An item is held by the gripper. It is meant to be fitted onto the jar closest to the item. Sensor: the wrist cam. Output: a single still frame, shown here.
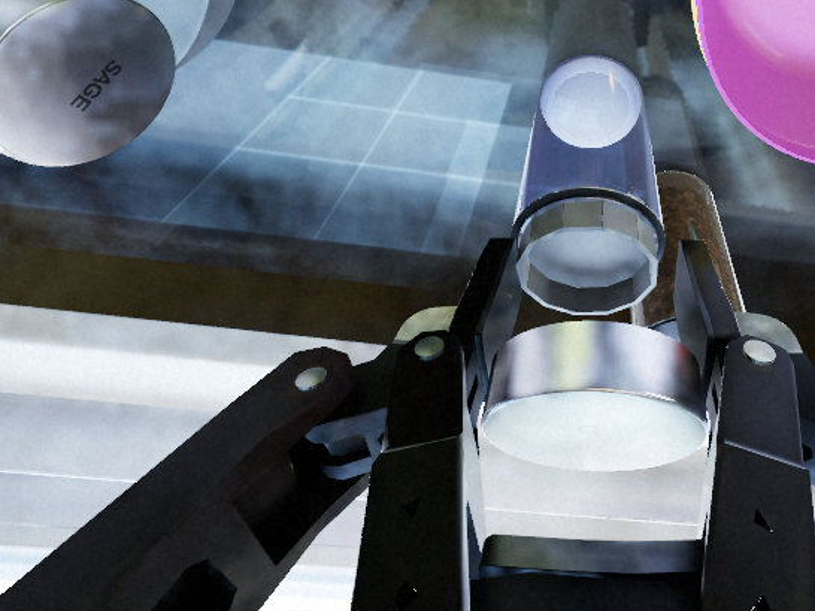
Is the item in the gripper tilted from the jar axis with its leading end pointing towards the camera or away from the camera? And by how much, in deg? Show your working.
Leading end at (594, 374)
10 mm back along its center line: (594, 424)
If it were straight, that would be at (594, 423)
The difference has a component of 0.6 px away from the camera
At about 2.06 px/mm, that's 0.6 / 2.06 = 0.3 mm
Its tail end leans asin(0.3 / 10) = 2° that way, so its leading end points towards the camera
So: 2° towards

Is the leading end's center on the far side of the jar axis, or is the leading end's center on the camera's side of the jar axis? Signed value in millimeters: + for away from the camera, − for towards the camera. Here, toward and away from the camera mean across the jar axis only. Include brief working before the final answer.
Leading end at (594, 374), jar at (587, 275)
Gap along the axis ≈ 28.5 mm
Pushed straight on, it lands at (595, 268)
Its miss has a component of 7.1 px towards the camera
Scale that way ≈ 2.42 px/mm
Offset = 7.1 / 2.42 = 2.9 mm
So: -2.9

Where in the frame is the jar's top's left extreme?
(516, 274)

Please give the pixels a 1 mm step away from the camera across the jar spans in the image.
2.4

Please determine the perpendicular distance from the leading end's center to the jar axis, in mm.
3.7
